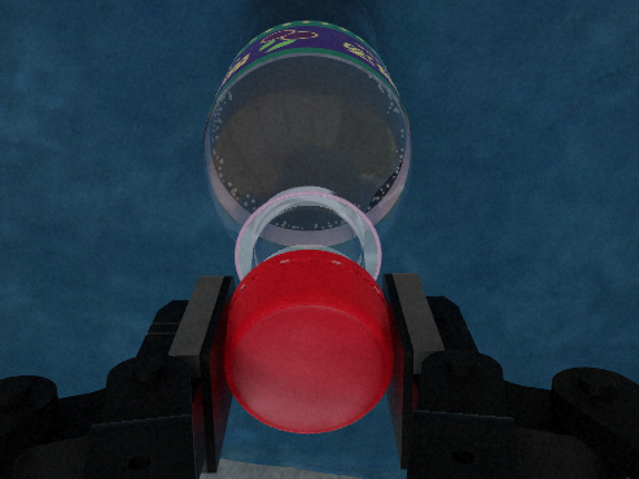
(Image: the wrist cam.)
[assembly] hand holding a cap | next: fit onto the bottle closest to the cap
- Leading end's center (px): [308, 319]
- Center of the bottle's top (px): [308, 297]
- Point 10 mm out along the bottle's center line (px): [308, 323]
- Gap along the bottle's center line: 11.3 mm
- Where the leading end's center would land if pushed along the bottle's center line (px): [308, 289]
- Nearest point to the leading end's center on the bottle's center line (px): [308, 327]
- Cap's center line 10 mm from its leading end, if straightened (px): [308, 349]

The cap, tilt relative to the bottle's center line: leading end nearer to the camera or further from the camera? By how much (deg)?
1° further

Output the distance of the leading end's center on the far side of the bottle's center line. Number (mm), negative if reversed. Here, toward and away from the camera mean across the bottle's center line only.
-1.8

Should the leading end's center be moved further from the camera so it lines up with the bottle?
Yes

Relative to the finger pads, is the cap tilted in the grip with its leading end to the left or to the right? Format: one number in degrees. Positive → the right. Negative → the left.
-1
